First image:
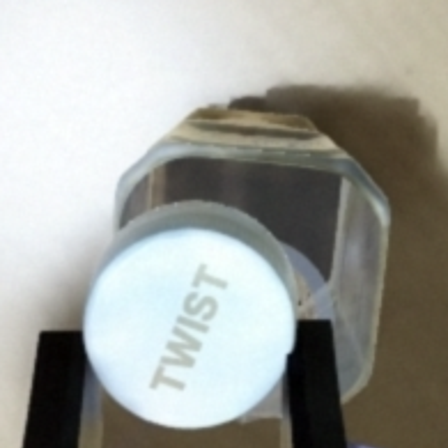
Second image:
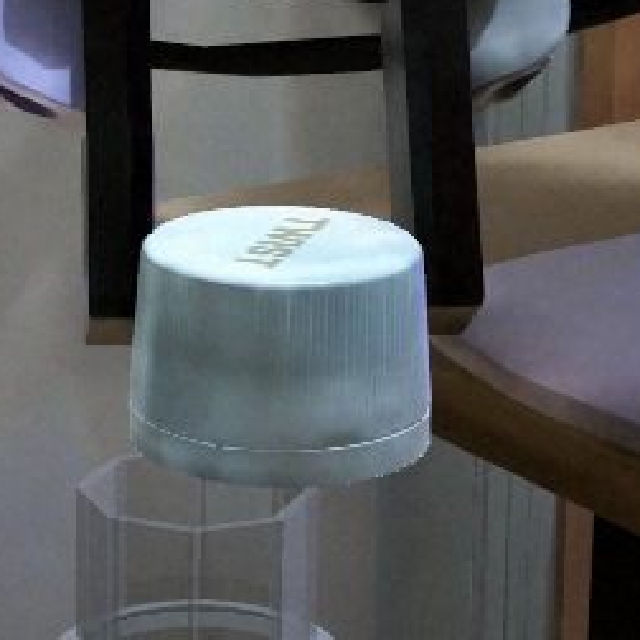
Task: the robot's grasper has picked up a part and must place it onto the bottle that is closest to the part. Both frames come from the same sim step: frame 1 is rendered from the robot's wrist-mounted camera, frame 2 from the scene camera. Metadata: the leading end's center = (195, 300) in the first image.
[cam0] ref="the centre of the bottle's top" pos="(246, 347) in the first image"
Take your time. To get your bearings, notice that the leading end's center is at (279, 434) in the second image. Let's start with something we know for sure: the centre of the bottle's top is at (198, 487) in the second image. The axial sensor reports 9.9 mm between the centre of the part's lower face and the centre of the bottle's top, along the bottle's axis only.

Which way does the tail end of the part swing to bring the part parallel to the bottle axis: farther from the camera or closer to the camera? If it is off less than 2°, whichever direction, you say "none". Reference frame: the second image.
none
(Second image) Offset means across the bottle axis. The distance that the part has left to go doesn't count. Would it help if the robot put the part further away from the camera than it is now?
Yes
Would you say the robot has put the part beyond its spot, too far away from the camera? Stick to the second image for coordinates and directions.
No
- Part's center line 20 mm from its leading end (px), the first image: (188, 329)
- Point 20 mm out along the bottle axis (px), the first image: (247, 380)
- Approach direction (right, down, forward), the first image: [-0.06, -0.20, 0.98]
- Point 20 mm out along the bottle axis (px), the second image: (200, 315)
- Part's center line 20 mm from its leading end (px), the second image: (283, 256)
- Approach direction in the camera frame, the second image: [-0.01, 0.97, 0.26]
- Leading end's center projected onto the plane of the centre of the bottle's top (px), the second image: (278, 521)
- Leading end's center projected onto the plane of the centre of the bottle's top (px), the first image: (197, 287)
